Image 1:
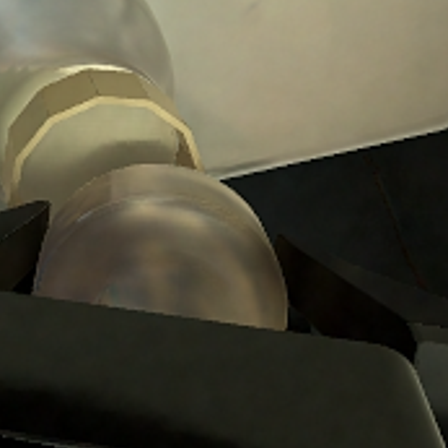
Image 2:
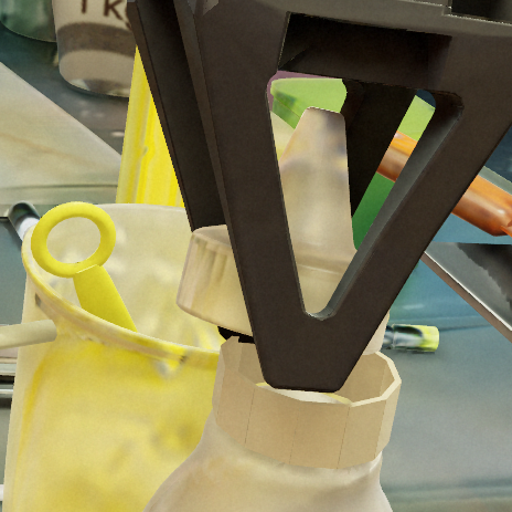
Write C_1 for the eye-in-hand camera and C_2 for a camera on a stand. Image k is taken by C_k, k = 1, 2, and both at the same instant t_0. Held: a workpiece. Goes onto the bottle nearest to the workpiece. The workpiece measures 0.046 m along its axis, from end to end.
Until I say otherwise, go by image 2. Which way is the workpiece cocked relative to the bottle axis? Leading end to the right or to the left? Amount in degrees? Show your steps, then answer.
Leading end at [278, 330]
30 mm back along its center line: [306, 186]
If it were straight, that would be at [302, 193]
The difference has a component of 2.0 px to the right
At about 5.0 px/mm, that's 2.0 / 5.0 = 0.4 mm
Its tail end leans asin(0.4 / 30) = 1° that way, so its leading end points to the left
Answer: 1° left
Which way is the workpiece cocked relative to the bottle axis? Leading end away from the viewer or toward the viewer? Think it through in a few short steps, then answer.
If it were straight, the workpiece would be seen about 66° from end-on
It's seen about 82° from end-on
Its tail end leans 82 - 66 = 16° away from the viewer, so its leading end points toward the viewer
Answer: toward
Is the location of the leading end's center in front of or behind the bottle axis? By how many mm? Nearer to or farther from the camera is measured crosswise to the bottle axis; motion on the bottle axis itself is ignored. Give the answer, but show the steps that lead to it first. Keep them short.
Image 2: leading end at [278, 330], bottle at [311, 363]
Image 1: leading end at [155, 269], bottle at [108, 189]
Let g be the gap along the axis, d the offset away from image 2's camera, and s the offset to the right in image 2
s ≈ -8.0 mm
In image 2 it looks 5.3 mm out along the axis: 0.91 g + 0.42 d + 0.01 s = 5.3
In image 1 it looks 16.9 mm out along the axis: 0.51 g - 0.56 d - 0.65 s = 16.9
Solving: g = 11.0 mm, d = -10.9 mm
Answer: 10.9 mm in front
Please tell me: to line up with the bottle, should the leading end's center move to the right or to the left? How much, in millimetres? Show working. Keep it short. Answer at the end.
Leading end at [278, 330], bottle at [311, 363]
Gap along the axis ≈ 10.9 mm
Pushed straight on, it lands at [269, 378]
Its miss has a component of 38.1 px to the left
Scale that way ≈ 4.77 px/mm
Offset = 38.1 / 4.77 = 8.0 mm
Answer: 8.0 mm right
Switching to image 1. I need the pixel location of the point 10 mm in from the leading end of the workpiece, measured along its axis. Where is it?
[154, 295]
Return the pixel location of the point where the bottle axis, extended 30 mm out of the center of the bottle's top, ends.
[143, 279]
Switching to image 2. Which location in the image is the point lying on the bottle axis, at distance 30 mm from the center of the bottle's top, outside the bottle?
[335, 233]
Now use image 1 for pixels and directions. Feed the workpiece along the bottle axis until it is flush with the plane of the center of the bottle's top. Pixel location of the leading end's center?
[142, 237]
